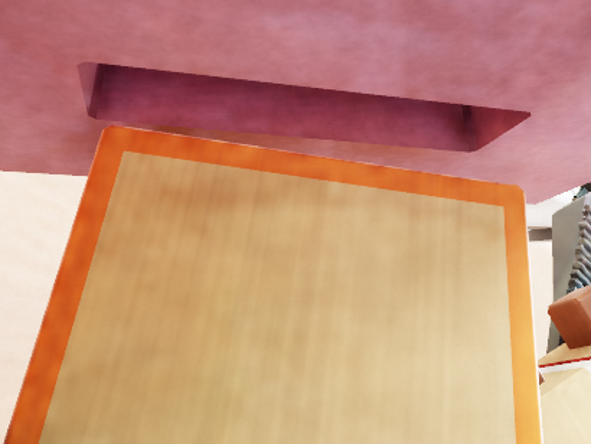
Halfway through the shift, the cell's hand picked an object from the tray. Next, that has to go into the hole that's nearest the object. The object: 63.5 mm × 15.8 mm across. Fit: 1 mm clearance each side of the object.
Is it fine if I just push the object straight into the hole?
Not yet. Swing the object's back end 7 deg right, pivoting on its leading end. Twist it 9 deg clockwise, as seen from its back end. Shift the object 8 mm towards the camera. Then guide it straight in.
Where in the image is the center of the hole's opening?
[314, 115]
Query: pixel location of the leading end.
[314, 170]
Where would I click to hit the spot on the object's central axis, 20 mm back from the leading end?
[298, 302]
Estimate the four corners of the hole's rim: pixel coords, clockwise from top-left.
[75, 60], [536, 112], [474, 152], [88, 118]
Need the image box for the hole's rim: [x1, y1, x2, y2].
[75, 60, 536, 152]
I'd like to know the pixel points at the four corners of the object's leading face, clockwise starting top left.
[102, 120], [527, 184], [484, 210], [123, 157]
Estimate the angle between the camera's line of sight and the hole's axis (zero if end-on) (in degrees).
65
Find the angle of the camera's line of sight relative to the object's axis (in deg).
71
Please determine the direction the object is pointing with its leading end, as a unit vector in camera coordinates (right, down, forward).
[0.11, -0.88, 0.45]
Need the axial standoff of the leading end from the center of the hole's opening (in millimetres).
6
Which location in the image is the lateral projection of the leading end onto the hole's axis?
[315, 152]
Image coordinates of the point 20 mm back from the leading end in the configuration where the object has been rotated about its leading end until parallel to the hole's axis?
[317, 303]
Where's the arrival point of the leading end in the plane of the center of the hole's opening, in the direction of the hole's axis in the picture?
[313, 136]
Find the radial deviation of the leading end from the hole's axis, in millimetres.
8
